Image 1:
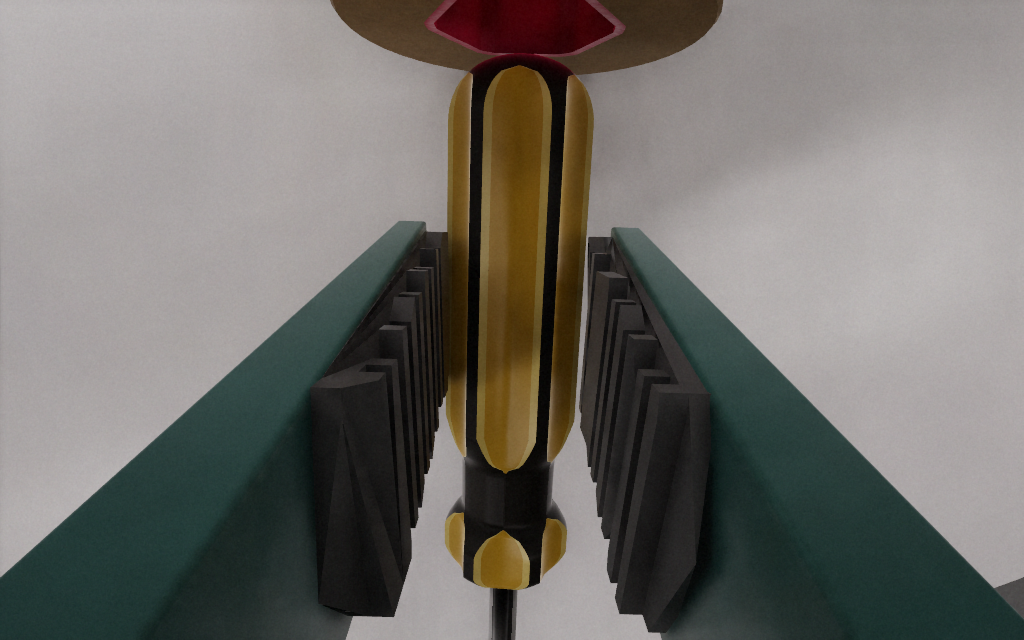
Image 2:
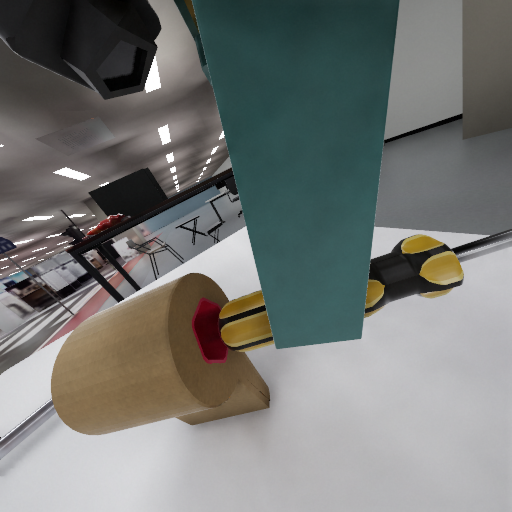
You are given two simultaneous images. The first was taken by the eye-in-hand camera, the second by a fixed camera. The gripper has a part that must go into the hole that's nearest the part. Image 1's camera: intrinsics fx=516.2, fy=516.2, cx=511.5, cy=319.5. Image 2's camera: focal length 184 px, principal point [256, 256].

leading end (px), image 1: [523, 57]
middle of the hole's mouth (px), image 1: [524, 27]
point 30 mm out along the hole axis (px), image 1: [515, 252]
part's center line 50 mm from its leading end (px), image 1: [510, 395]
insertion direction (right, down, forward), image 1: [0.04, -0.98, -0.20]
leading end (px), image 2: [222, 330]
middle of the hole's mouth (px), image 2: [213, 329]
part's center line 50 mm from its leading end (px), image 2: [346, 290]
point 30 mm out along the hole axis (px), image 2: [282, 305]
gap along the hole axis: 3.2 mm
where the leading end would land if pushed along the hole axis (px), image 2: [216, 332]
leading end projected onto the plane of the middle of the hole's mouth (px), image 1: [524, 33]
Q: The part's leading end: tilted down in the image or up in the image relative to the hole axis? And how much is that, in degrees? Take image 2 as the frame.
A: up, 1 deg
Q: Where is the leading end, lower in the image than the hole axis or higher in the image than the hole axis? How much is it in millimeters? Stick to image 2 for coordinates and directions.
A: lower, 1.6 mm
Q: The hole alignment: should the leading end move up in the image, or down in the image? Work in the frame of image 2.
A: up
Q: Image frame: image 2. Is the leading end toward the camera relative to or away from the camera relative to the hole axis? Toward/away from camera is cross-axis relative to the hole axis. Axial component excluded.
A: away
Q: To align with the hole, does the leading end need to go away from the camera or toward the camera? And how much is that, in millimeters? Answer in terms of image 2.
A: toward, 1.4 mm
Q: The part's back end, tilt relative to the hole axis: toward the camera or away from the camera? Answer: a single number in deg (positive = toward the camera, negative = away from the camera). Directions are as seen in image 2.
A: -1
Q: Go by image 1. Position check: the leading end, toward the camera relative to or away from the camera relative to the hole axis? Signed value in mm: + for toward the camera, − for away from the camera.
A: -2.1
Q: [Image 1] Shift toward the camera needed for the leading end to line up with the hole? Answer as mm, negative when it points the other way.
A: 2.1
